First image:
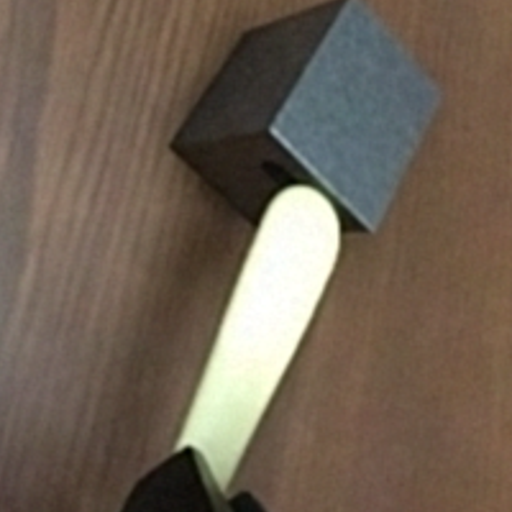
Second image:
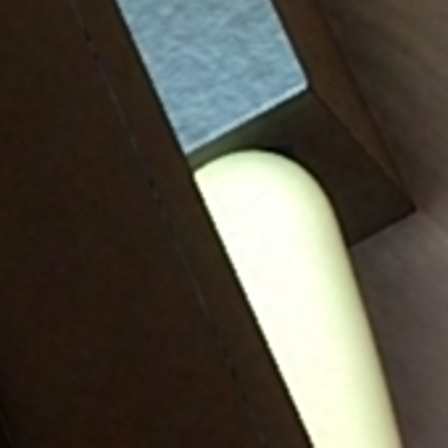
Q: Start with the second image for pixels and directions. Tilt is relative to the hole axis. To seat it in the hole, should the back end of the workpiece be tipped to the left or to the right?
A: right
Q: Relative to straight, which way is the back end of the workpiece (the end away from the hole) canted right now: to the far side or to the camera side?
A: Camera side
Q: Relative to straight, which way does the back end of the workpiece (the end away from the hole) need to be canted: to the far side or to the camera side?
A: Far side
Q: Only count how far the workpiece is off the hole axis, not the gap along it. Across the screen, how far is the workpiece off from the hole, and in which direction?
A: 1.7 mm to the right
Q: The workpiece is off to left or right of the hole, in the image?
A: Right
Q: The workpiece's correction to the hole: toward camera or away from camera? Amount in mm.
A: Away from camera, 6.3 mm.
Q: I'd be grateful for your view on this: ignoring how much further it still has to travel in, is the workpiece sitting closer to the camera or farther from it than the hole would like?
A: closer
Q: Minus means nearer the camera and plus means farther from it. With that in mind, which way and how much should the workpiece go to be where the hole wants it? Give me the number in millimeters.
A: +6.3 mm
